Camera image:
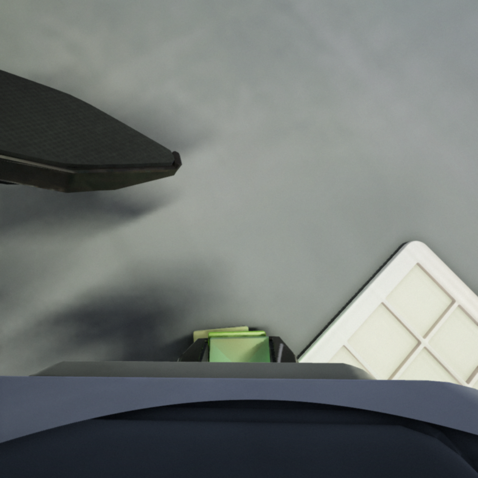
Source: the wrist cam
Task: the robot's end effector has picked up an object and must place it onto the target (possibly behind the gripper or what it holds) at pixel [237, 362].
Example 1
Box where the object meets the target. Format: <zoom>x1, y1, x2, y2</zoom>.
<zoom>200, 300, 330, 430</zoom>
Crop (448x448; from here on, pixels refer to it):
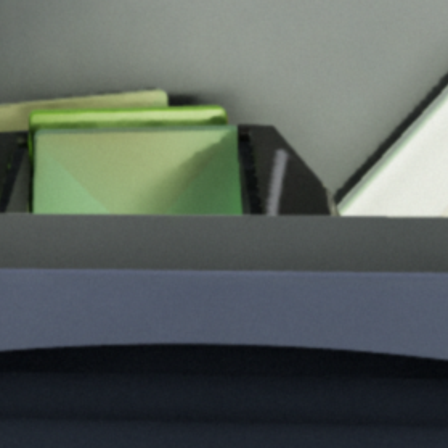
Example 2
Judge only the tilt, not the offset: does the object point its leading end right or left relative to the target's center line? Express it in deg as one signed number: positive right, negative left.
-2
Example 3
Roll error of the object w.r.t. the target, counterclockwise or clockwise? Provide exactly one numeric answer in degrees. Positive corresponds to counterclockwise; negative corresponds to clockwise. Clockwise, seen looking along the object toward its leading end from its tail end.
-1
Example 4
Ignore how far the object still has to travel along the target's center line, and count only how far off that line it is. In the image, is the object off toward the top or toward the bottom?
Bottom
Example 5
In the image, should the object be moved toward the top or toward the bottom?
Top
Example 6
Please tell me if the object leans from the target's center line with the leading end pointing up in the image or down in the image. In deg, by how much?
up, 6°
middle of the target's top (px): (130, 216)
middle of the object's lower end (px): (136, 233)
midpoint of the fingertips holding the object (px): (139, 145)
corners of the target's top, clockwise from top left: (28, 111), (227, 106), (234, 322), (26, 331)
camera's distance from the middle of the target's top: 14.4 cm
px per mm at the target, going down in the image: 8.1
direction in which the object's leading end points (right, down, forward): [-0.14, 0.09, 0.99]
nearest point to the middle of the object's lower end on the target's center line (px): (132, 221)
